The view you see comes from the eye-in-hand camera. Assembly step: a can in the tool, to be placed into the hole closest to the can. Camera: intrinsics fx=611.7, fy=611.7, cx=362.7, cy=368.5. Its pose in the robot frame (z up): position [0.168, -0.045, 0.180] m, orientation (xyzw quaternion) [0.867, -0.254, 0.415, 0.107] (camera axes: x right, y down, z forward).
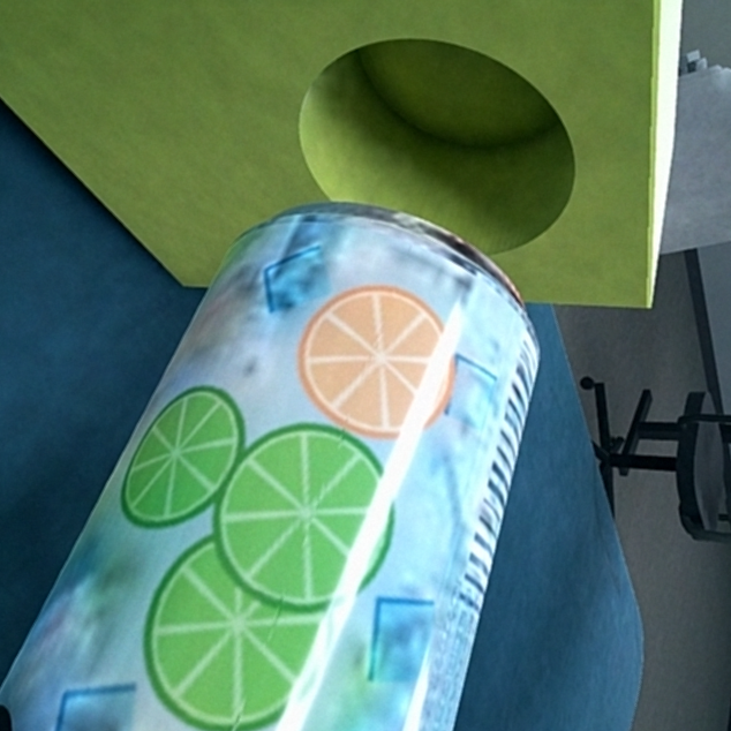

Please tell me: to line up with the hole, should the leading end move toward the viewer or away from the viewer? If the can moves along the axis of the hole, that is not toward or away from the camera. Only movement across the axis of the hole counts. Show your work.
Leading end at (386, 299), hole at (430, 168)
Gap along the axis ≈ 34.6 mm
Pushed straight in, it lands at (436, 158)
Its miss has a component of 11.8 px toward the viewer
Scale that way ≈ 3.61 px/mm
Offset = 11.8 / 3.61 = 3.3 mm
Final answer: away
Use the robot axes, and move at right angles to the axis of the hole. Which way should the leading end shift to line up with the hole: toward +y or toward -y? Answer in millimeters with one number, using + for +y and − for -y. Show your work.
Move to the right ≈ -0.5 mm, along [0.32, -0.62, 0.72]
Move away from the viewer ≈ 3.3 mm, along [0.33, -0.64, -0.70]
y: -0.5 × -0.62 + 3.3 × -0.64 = -1.8 mm
Final answer: -1.8
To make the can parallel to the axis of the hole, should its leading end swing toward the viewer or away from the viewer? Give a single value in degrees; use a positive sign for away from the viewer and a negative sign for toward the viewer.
0
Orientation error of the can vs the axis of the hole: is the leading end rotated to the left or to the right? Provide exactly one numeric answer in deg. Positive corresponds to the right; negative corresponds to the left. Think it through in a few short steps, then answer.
Leading end at (386, 299)
50 mm back along its center line: (281, 582)
If it were straight, that would be at (286, 583)
The difference has a component of 4.7 px to the left
At about 6.96 px/mm, that's 4.7 / 6.96 = 0.7 mm
Its back end leans asin(0.7 / 50) = 1° that way, so its leading end points to the right
Final answer: 1
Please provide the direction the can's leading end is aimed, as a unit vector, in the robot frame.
[0.89, 0.46, 0.01]
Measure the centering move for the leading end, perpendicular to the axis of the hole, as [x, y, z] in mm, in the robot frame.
[0.9, -1.8, -2.6]
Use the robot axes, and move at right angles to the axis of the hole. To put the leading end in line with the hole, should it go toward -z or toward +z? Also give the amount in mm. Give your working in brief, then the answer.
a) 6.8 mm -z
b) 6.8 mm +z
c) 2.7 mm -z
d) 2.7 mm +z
Move to the right ≈ -0.5 mm, along [0.32, -0.62, 0.72]
Move away from the viewer ≈ 3.3 mm, along [0.33, -0.64, -0.70]
z: -0.5 × 0.72 + 3.3 × -0.7 = -2.7 mm
Final answer: c
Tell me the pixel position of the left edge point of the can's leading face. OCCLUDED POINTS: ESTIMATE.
(253, 251)
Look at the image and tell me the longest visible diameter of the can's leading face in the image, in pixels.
289 px
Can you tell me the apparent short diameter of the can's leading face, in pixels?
151 px
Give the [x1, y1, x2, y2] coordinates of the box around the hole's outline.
[299, 39, 575, 257]
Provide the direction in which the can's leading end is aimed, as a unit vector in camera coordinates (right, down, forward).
[0.32, -0.86, 0.40]
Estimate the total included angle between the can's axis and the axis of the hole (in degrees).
1 degree
